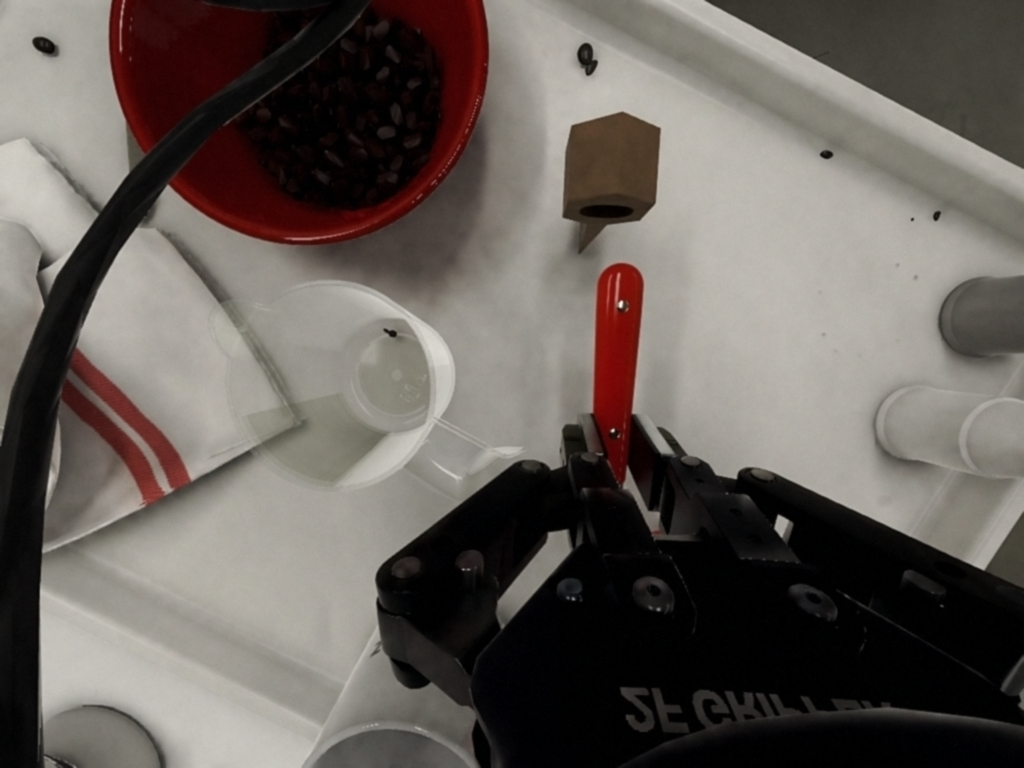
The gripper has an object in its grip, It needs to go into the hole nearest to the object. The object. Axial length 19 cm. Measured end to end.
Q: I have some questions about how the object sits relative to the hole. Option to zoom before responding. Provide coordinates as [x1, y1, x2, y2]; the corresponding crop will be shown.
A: [440, 40, 780, 380]
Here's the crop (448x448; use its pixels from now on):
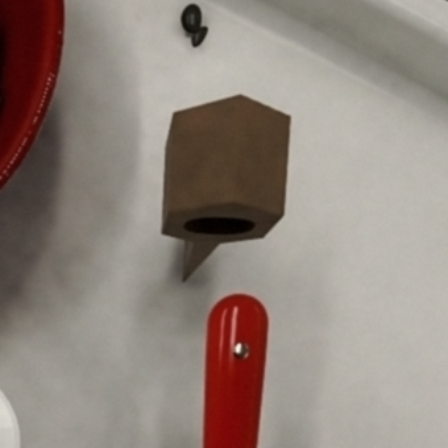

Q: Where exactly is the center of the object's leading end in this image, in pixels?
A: (239, 293)

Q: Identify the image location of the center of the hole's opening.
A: (218, 226)

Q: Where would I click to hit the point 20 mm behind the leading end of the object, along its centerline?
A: (234, 363)

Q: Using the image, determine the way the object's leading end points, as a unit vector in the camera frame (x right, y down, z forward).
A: [0.03, -0.99, -0.14]

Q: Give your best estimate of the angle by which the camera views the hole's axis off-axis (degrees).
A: 71°

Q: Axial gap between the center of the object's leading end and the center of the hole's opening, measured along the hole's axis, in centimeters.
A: 2.10 cm

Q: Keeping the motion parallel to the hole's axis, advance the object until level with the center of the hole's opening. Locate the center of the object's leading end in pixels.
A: (243, 219)

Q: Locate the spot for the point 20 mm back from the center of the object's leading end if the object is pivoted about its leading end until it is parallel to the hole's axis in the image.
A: (235, 363)

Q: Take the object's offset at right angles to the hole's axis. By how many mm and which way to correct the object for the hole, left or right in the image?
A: 7.0 mm left

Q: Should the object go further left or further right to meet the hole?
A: left

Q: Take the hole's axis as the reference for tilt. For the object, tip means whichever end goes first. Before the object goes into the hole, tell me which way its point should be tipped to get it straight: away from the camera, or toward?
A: Away

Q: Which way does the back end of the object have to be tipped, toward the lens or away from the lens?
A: Toward the lens

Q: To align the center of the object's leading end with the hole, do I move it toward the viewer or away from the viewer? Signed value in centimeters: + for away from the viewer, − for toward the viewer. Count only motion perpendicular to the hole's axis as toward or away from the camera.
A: 0.52

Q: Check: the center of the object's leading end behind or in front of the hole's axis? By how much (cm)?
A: in front, 0.52 cm

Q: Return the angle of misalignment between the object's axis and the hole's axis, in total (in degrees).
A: 4°
